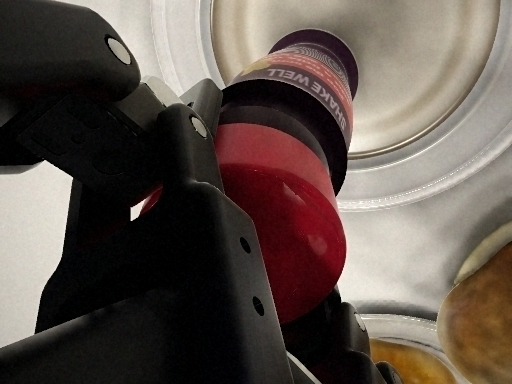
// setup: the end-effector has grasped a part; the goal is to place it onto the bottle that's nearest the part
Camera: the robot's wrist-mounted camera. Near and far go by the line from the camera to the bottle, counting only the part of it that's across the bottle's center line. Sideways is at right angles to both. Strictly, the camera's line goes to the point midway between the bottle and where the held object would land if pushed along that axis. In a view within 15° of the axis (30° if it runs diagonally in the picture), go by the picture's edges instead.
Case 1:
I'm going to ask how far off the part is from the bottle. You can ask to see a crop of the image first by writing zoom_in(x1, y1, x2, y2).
zoom_in(140, 30, 430, 320)
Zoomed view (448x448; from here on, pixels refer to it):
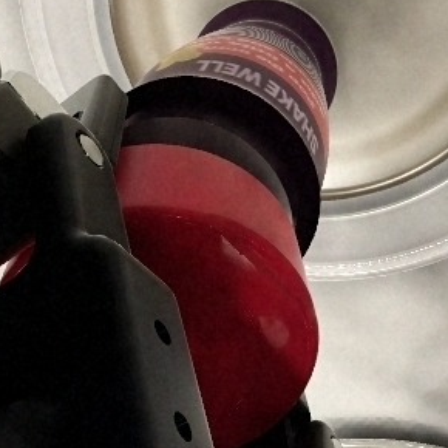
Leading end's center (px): (158, 274)
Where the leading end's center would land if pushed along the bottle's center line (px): (176, 240)
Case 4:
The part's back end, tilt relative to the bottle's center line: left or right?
Right
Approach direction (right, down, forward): [0.25, -0.49, 0.84]
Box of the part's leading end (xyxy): [17, 143, 299, 379]
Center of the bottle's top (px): (180, 224)
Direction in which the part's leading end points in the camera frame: [0.01, -0.52, 0.85]
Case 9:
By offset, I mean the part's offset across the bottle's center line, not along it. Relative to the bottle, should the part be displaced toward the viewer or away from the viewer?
Toward the viewer
